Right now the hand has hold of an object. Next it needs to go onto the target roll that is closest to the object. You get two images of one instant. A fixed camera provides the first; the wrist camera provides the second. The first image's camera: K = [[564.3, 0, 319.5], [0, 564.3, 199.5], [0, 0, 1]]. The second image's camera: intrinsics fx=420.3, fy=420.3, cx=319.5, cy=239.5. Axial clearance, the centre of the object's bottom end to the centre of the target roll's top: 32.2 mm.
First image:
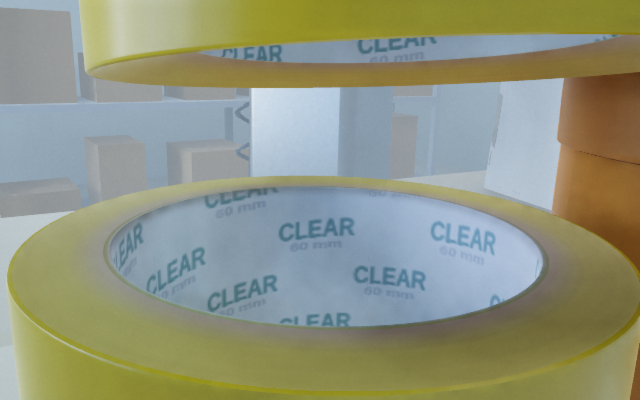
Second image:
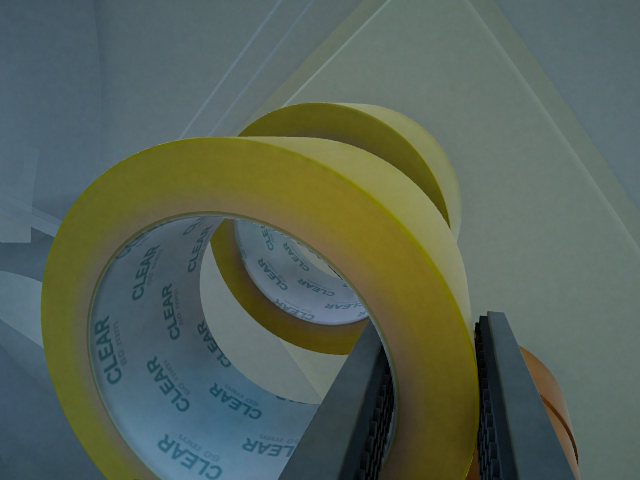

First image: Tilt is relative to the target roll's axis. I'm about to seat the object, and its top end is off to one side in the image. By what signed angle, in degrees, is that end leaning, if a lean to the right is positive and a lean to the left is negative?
-3°

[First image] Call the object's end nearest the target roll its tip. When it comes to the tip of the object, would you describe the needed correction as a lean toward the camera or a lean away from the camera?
Away

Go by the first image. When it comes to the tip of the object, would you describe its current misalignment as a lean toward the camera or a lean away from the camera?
Toward

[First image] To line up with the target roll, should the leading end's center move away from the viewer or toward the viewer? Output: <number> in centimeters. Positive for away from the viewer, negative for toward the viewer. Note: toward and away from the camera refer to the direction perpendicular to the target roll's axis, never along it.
-0.74

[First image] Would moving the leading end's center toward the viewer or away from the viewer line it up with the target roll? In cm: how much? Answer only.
Toward, 0.74 cm
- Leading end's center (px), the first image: (398, 74)
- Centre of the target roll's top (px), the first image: (325, 232)
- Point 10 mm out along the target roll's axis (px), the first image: (327, 185)
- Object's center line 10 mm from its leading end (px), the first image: (398, 23)
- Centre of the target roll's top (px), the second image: (315, 239)
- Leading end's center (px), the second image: (304, 296)
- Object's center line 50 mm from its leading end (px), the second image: (245, 361)
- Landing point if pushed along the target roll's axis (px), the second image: (333, 268)
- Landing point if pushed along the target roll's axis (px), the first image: (390, 225)
